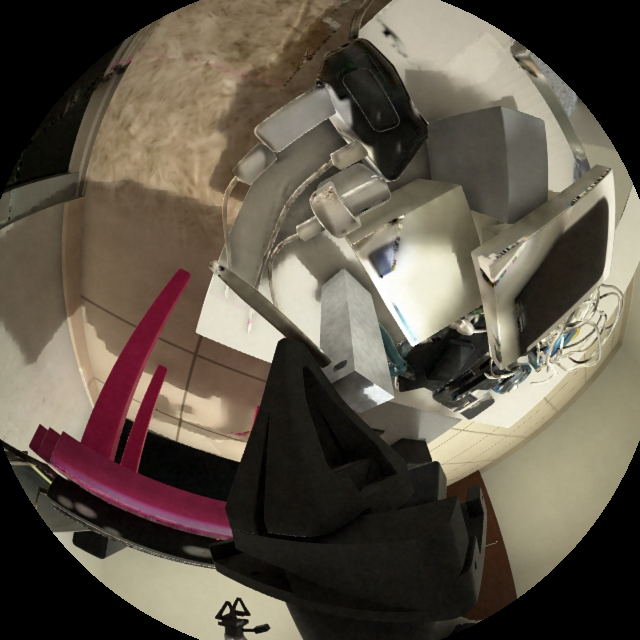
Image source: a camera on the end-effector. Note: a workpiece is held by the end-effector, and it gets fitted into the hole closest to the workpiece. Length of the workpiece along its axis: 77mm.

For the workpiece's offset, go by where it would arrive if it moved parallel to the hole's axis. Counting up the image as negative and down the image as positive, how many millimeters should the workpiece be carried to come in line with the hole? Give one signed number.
-3.1 mm
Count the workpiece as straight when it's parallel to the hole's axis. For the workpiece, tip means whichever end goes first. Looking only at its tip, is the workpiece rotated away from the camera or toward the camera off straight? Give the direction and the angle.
Toward the camera, 14°
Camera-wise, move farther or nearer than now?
Nearer
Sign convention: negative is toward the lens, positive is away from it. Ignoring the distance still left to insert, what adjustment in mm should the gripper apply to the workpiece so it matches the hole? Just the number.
-5.7
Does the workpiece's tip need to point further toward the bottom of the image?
No
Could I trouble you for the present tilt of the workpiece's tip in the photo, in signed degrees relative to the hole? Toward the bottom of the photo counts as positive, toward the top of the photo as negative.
+6°
